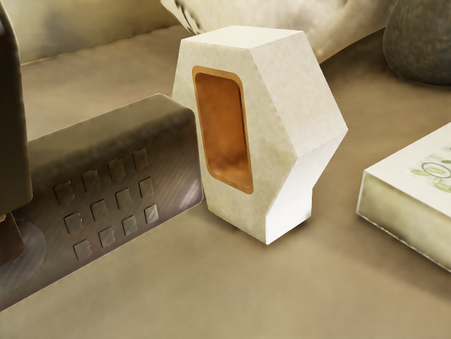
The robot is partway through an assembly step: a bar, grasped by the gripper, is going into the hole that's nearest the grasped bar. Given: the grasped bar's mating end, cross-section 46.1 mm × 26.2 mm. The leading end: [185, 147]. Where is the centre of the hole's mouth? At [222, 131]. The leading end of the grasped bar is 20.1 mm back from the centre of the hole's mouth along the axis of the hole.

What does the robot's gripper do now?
Twist the bar 8 deg counterclockwise, as seen from its back end. Then guide it straight in.
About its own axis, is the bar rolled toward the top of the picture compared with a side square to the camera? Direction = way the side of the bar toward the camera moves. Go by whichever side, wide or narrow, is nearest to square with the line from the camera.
No
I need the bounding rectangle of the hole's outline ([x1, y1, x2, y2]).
[193, 71, 251, 190]
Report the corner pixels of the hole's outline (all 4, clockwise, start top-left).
[193, 71], [239, 81], [251, 190], [209, 170]
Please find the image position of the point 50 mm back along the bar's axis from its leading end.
[75, 197]
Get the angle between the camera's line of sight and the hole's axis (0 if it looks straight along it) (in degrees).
56 deg
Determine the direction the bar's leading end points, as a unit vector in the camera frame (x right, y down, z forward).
[0.77, -0.40, 0.50]
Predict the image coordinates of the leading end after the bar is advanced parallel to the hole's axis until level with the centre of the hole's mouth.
[221, 131]
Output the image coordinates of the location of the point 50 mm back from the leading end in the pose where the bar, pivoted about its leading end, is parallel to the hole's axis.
[75, 195]
